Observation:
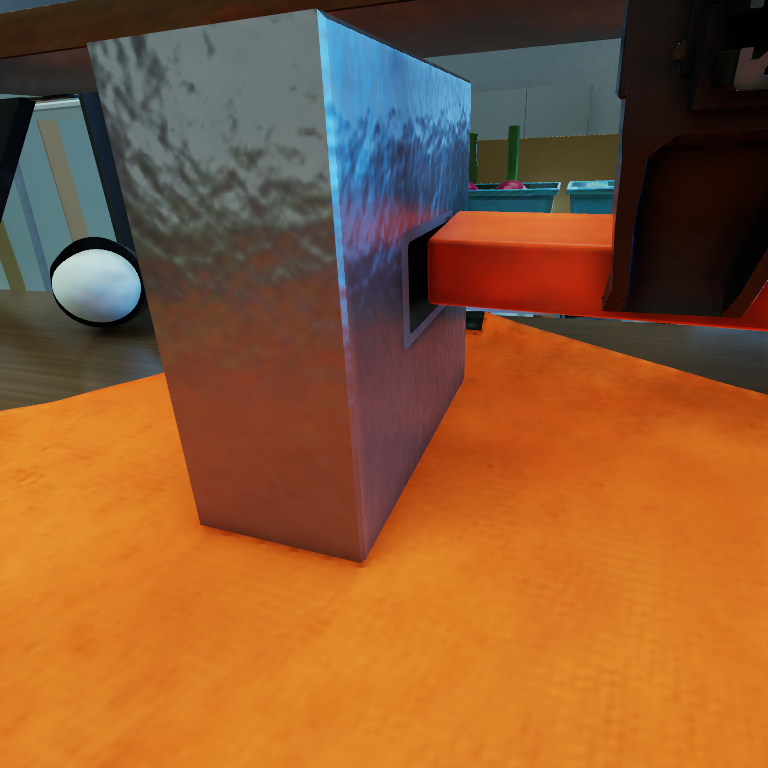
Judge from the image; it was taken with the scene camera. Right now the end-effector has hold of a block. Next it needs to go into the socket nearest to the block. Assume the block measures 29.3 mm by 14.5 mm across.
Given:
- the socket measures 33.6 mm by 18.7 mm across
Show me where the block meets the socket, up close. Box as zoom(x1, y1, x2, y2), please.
zoom(350, 20, 700, 370)
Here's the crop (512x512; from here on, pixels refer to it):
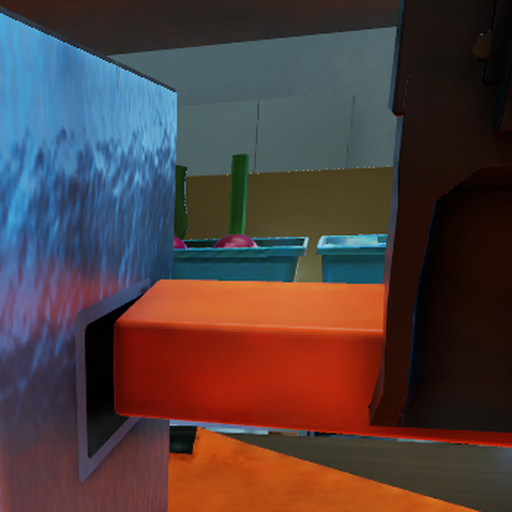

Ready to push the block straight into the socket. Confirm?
No. Twist the block 5° clockwise, as seen from its rear end. Shift the block 4.2 mm down in the image and 6.9 mm closer to the camera. Then push it straight in.

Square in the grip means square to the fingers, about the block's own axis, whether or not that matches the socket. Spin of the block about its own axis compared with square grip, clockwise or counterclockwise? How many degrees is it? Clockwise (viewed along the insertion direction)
0°
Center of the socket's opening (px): [119, 369]
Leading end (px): [135, 342]
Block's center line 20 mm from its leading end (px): [262, 349]
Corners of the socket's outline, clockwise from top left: [84, 326], [145, 292], [144, 401], [87, 461]
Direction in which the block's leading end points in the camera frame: [-0.94, -0.13, 0.32]

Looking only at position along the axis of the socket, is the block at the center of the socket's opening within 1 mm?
Yes
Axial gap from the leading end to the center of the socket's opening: 0.7 mm
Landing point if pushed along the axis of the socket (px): [131, 342]
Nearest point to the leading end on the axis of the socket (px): [123, 369]
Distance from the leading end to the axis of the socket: 8.1 mm
